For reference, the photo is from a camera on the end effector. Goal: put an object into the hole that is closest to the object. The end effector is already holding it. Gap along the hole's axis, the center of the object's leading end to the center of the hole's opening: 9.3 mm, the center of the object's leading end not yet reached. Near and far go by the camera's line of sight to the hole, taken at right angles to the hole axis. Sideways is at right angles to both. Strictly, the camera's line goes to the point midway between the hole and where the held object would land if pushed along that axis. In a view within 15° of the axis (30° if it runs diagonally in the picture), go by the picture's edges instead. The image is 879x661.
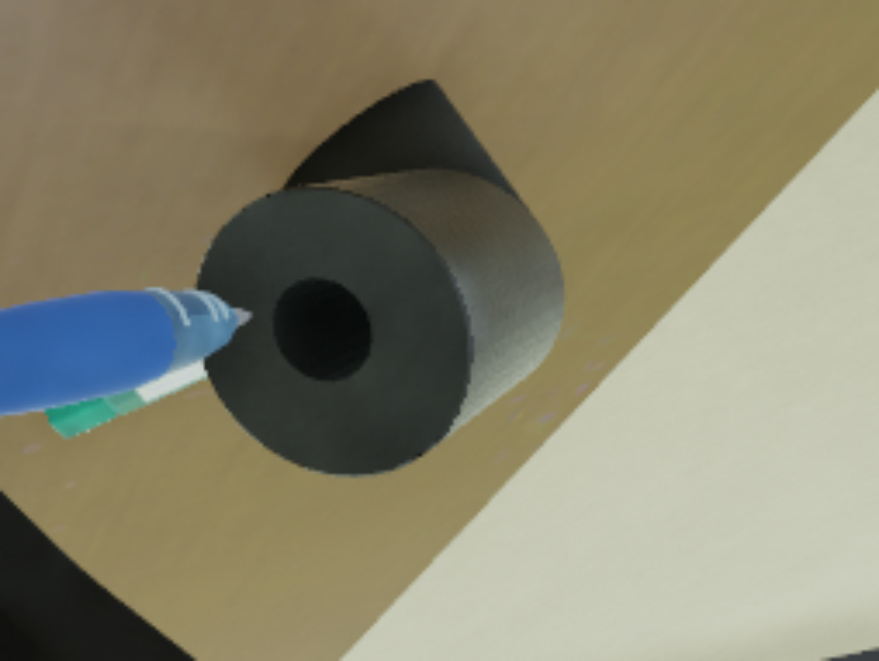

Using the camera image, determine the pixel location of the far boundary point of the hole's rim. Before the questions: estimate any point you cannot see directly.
(277, 345)

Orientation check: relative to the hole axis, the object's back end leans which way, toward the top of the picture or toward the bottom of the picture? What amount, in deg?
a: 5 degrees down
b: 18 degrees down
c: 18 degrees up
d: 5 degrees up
d

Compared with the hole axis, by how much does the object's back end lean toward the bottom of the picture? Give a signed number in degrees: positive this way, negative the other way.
-5

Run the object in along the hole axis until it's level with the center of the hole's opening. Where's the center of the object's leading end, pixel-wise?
(278, 305)

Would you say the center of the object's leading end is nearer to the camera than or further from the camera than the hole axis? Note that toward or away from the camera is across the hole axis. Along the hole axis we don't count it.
further

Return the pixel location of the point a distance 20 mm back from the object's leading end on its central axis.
(136, 336)

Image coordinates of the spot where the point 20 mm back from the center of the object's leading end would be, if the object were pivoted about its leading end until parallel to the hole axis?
(174, 339)

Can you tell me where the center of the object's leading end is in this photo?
(248, 314)

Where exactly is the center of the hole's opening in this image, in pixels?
(321, 329)

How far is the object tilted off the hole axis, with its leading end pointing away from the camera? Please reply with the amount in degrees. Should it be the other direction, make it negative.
-15

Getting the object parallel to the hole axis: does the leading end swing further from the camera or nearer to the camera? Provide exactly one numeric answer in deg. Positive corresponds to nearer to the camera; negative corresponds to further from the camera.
-15
